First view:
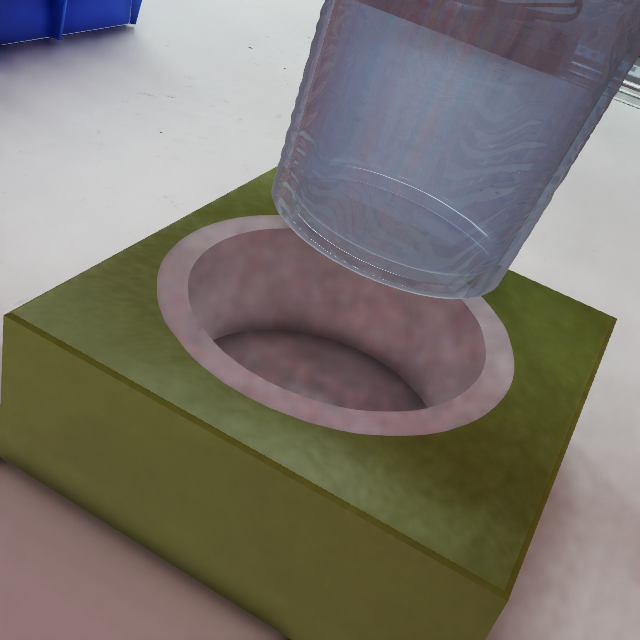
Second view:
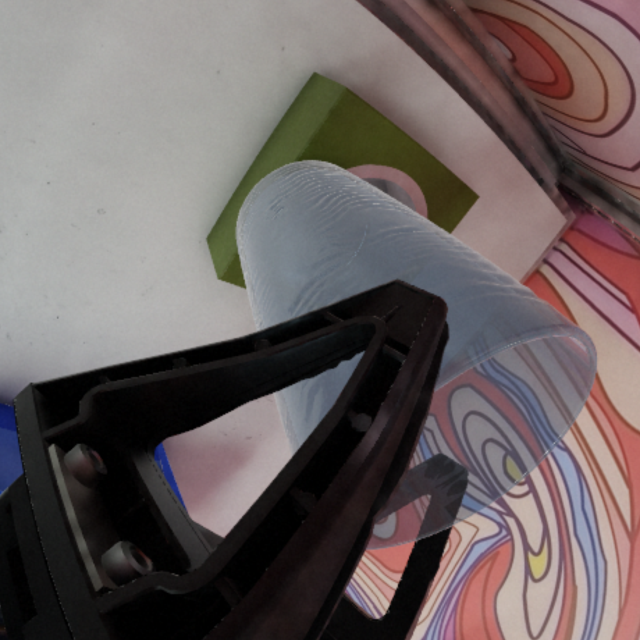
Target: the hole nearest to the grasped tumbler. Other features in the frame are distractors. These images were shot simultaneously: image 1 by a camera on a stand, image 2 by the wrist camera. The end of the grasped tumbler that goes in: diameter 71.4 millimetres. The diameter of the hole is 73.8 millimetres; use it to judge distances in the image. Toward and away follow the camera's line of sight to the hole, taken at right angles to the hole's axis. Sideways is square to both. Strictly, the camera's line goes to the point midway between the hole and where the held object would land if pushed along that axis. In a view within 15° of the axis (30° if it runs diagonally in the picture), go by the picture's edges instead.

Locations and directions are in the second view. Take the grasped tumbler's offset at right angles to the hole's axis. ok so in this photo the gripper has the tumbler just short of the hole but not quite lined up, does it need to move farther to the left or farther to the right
farther to the right
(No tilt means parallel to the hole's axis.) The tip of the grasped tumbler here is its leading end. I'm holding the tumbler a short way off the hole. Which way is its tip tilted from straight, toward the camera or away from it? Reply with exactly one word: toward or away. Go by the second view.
away
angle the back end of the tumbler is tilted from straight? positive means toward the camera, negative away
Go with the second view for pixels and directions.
+7°
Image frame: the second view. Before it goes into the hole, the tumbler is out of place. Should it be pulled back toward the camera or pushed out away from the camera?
Pushed out
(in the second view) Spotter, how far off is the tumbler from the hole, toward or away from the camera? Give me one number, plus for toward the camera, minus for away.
+32.4 mm
